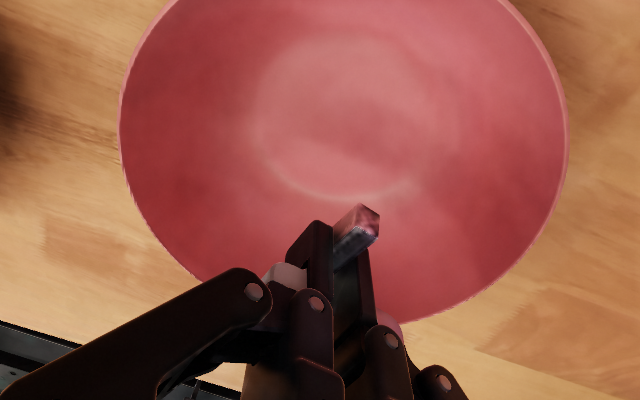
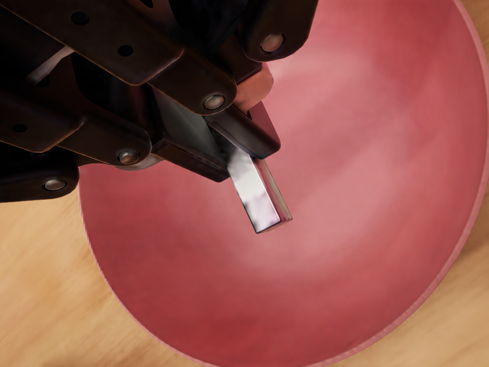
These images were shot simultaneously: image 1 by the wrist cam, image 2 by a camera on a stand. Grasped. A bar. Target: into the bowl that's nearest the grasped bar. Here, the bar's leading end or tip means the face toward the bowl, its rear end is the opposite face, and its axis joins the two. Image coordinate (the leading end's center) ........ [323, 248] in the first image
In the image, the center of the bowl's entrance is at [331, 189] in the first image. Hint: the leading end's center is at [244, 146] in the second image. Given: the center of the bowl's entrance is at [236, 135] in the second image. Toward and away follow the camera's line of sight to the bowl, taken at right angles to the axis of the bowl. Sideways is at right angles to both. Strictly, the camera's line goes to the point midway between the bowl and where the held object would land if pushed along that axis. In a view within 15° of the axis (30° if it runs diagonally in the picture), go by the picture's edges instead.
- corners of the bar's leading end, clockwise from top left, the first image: [277, 275], [359, 201], [380, 214], [295, 285]
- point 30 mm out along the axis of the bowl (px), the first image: [324, 239]
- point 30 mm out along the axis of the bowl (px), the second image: [191, 114]
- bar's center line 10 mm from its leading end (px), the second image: [230, 144]
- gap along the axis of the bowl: 17 mm
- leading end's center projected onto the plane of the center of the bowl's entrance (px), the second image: [266, 156]
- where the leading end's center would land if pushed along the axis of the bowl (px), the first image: [327, 220]

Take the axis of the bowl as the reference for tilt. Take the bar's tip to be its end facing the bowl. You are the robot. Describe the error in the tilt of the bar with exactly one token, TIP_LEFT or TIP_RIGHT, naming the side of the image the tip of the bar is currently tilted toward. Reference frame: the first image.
TIP_RIGHT

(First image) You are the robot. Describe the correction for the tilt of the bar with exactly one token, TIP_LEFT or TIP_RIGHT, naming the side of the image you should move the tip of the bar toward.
TIP_LEFT

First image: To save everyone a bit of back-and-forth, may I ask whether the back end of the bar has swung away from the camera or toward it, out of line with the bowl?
Away

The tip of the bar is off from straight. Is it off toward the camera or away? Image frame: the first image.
toward

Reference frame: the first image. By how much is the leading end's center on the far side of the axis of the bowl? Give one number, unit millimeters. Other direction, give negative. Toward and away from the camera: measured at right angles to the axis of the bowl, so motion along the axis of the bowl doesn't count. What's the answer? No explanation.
15

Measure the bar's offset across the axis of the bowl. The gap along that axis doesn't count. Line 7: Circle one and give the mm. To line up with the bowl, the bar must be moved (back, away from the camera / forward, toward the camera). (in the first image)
Forward, toward the camera, 15 mm
